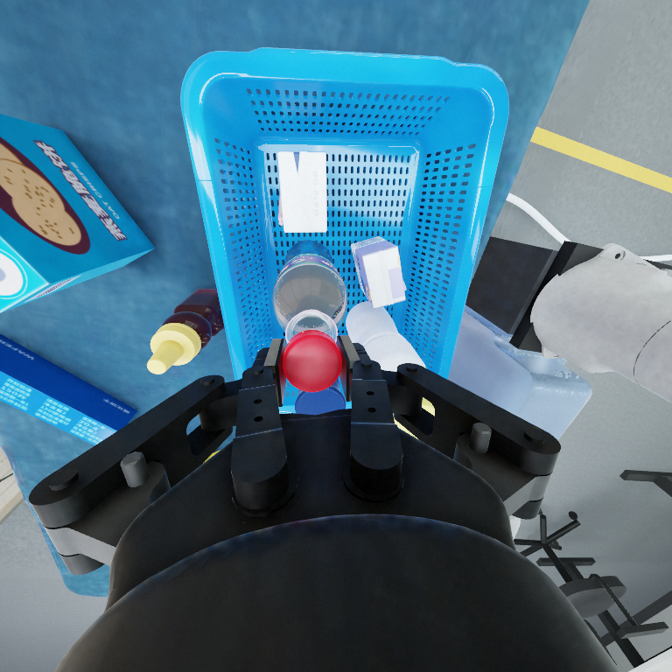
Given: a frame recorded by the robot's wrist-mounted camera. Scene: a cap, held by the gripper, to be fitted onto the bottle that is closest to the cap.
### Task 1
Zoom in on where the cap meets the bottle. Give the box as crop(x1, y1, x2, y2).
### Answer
crop(260, 320, 360, 420)
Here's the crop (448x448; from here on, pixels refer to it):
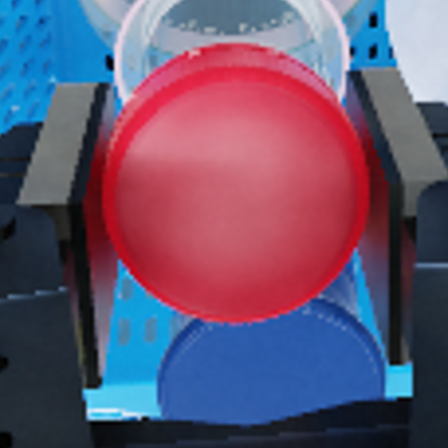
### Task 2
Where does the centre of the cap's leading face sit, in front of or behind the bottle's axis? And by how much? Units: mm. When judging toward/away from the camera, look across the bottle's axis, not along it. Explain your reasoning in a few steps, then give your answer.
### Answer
Leading end at [234, 164], bottle at [235, 125]
Gap along the axis ≈ 7.7 mm
Pushed straight on, it lands at [233, 133]
Its miss has a component of 8.3 px away from the viewer
Scale that way ≈ 6.75 px/mm
Offset = 8.3 / 6.75 = 1.2 mm
So: 1.2 mm behind
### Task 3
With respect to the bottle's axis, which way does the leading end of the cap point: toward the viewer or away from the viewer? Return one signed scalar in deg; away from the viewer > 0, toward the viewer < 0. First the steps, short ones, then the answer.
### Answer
Leading end at [234, 164]
10 mm back along its center line: [236, 185]
If it were straight, that would be at [235, 209]
The difference has a component of 22.0 px toward the viewer
At about 7.29 px/mm, that's 22.0 / 7.29 = 3.0 mm
Its tail end leans asin(3.0 / 10) = 17° that way, so its leading end points away from the viewer
So: 17
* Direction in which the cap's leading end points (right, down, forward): [-0.11, -0.16, 0.98]
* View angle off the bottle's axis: 29°
